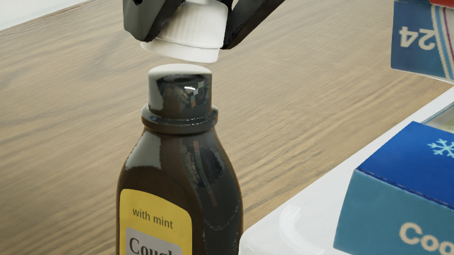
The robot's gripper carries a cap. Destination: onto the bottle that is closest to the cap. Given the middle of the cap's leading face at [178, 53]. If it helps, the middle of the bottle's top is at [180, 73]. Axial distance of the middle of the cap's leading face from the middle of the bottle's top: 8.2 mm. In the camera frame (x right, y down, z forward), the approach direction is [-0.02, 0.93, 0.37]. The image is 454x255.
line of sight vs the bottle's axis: 71°
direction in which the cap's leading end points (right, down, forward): [-0.21, 0.95, 0.21]
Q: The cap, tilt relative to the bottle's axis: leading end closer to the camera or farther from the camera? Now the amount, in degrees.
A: closer, 9°
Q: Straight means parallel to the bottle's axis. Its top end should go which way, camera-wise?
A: Toward the camera.
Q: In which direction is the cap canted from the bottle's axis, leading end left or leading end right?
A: left
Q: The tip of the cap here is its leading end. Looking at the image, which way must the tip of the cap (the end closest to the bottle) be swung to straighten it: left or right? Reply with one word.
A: right
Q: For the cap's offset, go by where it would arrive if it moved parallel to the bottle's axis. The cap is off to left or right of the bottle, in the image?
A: Left
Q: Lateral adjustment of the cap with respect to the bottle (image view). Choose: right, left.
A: Right
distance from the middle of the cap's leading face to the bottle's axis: 1 mm
